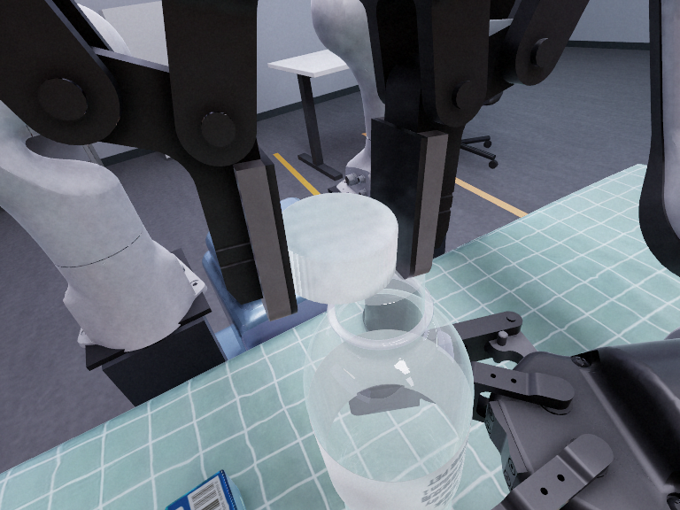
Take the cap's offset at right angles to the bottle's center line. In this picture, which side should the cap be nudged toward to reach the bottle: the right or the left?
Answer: It should be nudged toward the right.

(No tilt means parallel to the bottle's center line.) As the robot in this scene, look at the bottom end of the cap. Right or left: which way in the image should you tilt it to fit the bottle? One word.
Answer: right

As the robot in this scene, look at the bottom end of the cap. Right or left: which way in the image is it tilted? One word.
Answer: left
